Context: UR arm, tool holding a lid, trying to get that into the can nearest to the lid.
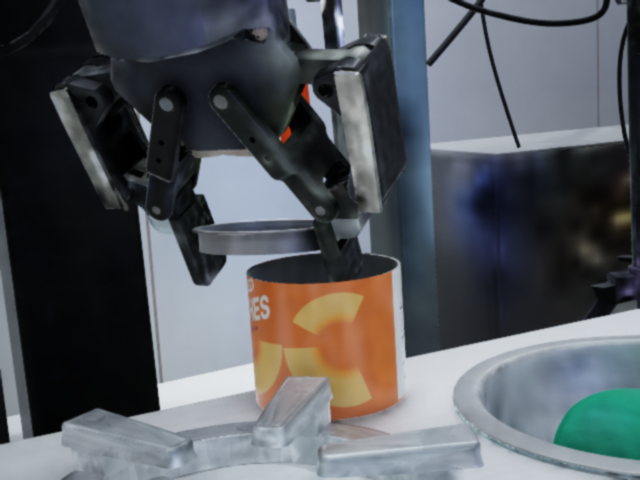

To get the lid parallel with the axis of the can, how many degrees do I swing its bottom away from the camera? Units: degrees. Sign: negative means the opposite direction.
4
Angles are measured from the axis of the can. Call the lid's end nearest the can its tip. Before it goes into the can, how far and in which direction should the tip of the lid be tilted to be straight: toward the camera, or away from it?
4° away from the camera
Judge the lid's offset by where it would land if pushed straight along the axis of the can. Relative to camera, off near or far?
Far
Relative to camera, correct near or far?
Near
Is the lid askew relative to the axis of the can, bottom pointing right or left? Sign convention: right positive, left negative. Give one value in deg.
-1
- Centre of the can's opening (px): [323, 267]
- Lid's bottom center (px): [269, 247]
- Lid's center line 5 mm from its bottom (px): [268, 236]
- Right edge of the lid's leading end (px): [338, 244]
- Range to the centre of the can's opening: 40.4 cm
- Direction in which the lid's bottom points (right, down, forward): [0.04, 0.99, 0.09]
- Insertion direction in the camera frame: [0.06, 0.98, 0.17]
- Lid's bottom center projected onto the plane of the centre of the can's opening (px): [270, 262]
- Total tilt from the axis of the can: 5°
